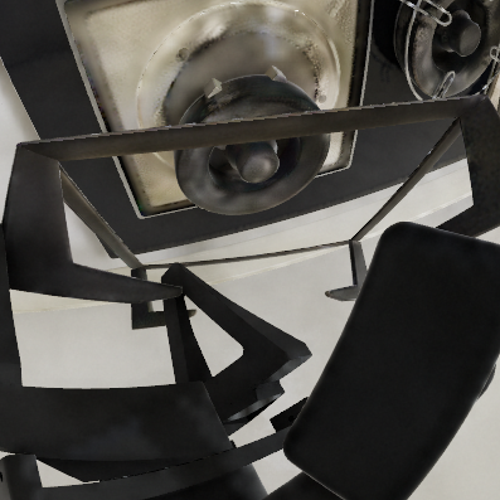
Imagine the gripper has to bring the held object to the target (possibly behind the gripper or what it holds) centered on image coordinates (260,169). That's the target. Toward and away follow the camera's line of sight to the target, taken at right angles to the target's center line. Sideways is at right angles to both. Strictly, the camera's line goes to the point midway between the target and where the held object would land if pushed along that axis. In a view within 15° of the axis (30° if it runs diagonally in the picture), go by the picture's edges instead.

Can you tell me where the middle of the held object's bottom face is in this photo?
(259, 217)
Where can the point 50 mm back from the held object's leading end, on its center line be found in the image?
(271, 292)
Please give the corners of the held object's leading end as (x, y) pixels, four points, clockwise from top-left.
(12, 142), (490, 92), (358, 240), (131, 268)
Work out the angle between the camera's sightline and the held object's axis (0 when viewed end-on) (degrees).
70°
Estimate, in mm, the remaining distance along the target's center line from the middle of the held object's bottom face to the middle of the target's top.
46 mm
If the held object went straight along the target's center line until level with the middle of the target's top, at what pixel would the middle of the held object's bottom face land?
(242, 169)
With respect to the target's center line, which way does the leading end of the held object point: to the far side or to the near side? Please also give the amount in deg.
near side, 14°
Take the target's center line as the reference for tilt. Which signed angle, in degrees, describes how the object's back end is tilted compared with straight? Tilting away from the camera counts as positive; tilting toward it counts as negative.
+14°
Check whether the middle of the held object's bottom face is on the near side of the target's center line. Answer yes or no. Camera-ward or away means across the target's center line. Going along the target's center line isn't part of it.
yes
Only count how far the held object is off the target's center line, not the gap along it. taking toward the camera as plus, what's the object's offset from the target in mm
+8 mm
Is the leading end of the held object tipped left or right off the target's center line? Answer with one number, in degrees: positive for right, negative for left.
11
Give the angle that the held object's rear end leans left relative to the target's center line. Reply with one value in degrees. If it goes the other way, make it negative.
11
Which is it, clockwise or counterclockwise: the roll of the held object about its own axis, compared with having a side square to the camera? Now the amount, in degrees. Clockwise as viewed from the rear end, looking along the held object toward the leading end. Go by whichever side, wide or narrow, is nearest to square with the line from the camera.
clockwise, 8°
